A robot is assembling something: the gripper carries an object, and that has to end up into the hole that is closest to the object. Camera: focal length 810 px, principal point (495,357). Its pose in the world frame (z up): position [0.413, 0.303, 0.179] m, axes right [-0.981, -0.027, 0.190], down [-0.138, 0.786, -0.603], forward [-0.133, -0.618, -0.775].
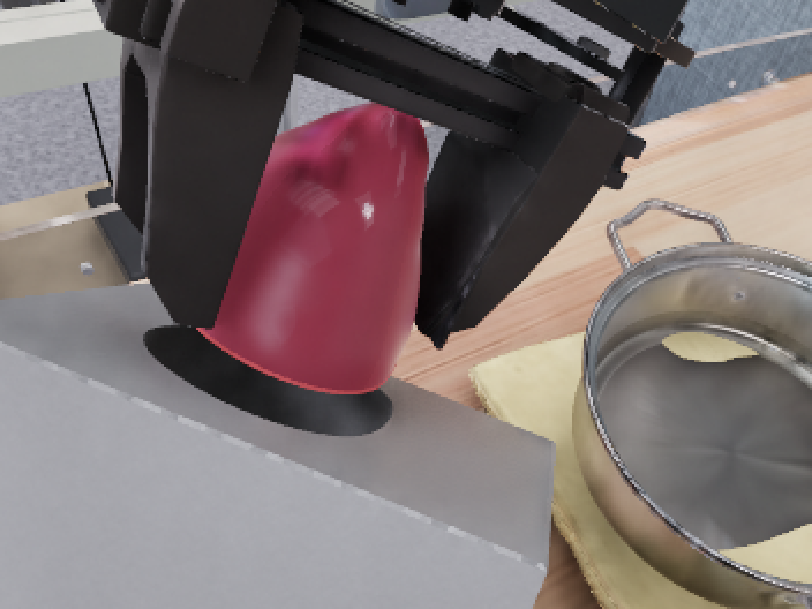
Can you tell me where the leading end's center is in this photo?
(296,333)

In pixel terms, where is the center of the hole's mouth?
(279,377)

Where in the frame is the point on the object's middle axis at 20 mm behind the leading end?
(331,232)

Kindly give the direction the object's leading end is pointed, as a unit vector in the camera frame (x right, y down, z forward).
[-0.38, 0.87, 0.31]

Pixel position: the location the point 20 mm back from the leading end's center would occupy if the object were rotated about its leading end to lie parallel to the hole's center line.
(332,230)

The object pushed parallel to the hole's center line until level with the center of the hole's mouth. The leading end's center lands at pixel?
(286,363)

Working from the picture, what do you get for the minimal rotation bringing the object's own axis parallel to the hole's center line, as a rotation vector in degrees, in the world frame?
[8, -1, 2]

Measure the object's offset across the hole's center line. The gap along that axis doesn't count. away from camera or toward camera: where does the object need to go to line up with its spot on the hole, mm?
toward camera, 10 mm

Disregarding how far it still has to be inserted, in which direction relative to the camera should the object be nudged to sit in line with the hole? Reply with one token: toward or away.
toward

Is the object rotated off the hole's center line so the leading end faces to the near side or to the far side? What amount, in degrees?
8.2° to the far side

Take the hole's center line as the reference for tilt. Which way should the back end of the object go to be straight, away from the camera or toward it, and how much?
Away from the camera, 8.2 degrees.

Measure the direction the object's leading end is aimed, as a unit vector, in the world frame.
[0.21, 0.50, -0.84]
